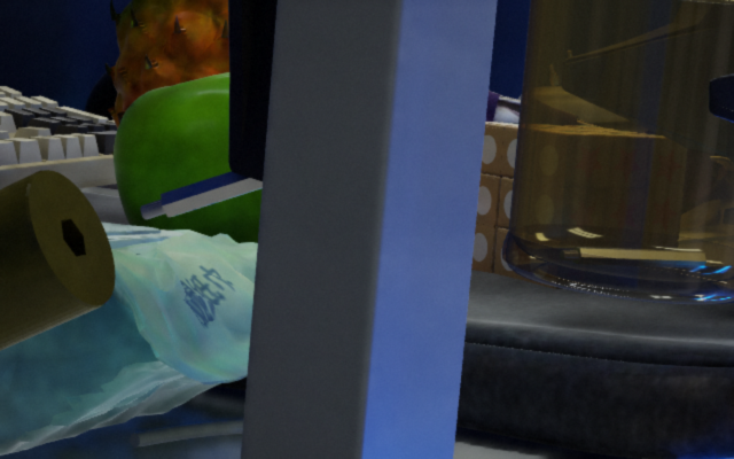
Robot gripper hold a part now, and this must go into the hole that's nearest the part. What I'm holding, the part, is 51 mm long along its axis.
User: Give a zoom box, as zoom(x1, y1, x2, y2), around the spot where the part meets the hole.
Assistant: zoom(30, 120, 270, 360)
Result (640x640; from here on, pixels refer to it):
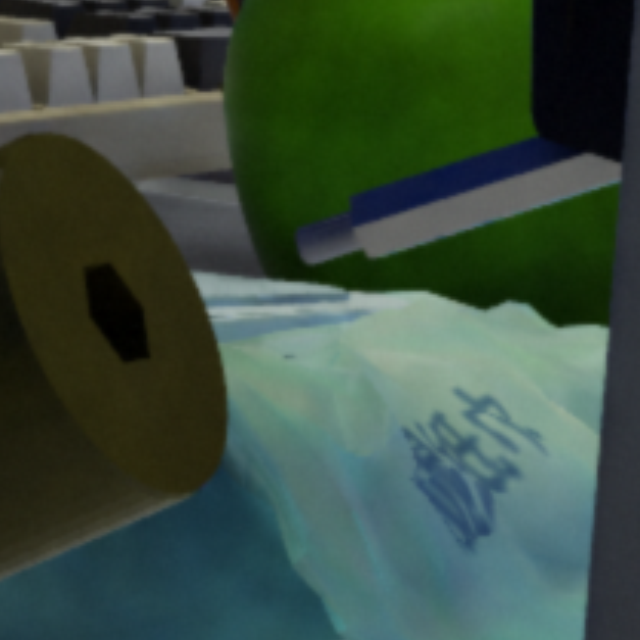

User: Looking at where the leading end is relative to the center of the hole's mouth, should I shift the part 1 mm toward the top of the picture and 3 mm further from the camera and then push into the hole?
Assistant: No. That move goes the wrong way. Swing the part's back end 6° toward the top of the picture and 4° nearer to the camera, pivoting on its leading end. Shift the part 1 mm toward the top of the picture and 3 mm nearer to the camera. Then slide it straight in.
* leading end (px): (302, 246)
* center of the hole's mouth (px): (116, 312)
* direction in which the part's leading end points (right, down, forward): [-0.93, 0.29, 0.22]
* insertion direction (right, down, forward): [-0.88, 0.38, 0.29]
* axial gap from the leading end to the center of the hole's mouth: 14 mm
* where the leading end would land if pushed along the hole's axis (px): (140, 320)
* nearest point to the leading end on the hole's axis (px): (280, 238)
